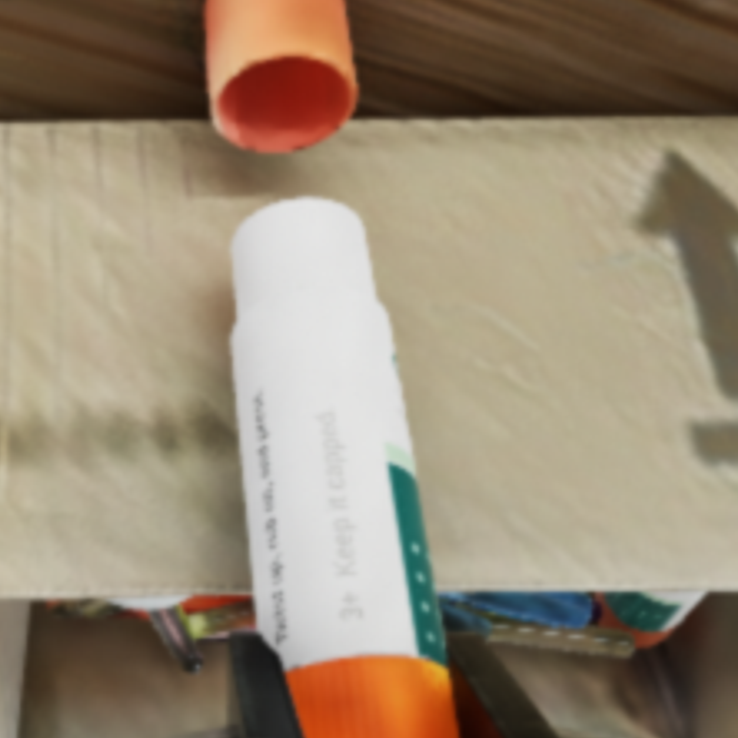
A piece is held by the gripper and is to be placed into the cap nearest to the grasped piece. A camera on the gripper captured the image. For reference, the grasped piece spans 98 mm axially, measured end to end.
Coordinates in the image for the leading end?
[297, 243]

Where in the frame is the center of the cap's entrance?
[283, 105]

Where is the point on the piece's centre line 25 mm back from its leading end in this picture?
[313, 361]

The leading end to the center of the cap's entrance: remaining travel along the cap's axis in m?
0.0247 m

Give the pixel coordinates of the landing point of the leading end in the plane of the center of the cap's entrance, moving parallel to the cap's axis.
[286, 132]

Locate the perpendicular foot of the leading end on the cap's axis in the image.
[294, 218]

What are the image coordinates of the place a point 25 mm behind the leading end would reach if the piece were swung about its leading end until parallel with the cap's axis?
[309, 367]

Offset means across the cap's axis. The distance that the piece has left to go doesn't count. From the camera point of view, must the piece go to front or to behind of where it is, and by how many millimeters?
To front, 7.4 mm

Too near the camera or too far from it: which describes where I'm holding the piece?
Too far from it.

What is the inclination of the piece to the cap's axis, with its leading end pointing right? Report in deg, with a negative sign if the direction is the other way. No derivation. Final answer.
-1.4

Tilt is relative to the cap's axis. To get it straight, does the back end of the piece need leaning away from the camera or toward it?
Away from the camera

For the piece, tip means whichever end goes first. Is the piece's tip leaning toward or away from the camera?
It's leaning away from the camera.
